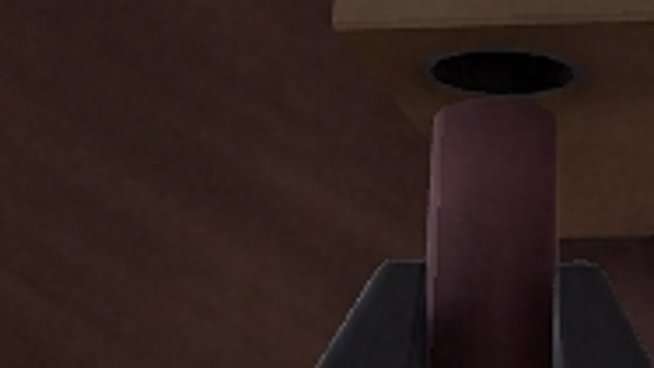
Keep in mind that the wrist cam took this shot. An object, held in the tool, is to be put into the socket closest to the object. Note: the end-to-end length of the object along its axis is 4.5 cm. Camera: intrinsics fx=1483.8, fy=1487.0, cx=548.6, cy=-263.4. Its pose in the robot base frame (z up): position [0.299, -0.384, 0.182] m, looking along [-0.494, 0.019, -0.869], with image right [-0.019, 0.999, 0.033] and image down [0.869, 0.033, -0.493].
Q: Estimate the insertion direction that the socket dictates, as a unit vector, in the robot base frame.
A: [-1.00, 0.00, 0.00]
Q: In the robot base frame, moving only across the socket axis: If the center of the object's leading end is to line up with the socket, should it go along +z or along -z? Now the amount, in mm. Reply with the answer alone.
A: +z, 2 mm
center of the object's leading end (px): (496, 120)
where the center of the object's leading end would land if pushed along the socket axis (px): (497, 79)
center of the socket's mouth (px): (502, 73)
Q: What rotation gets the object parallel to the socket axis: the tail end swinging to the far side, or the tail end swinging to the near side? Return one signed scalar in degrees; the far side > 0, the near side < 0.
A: +6
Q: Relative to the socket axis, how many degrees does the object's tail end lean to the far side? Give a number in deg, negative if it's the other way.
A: -6
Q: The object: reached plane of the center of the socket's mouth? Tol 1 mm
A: no
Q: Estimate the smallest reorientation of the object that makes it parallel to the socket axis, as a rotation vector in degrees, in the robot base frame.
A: [0, 6, -1]
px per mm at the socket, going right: 12.5
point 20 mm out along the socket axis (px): (493, 341)
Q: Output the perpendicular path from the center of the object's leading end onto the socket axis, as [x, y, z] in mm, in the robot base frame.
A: [0.0, 0.4, 1.6]
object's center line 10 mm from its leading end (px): (492, 247)
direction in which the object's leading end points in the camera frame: [0.01, -0.81, 0.58]
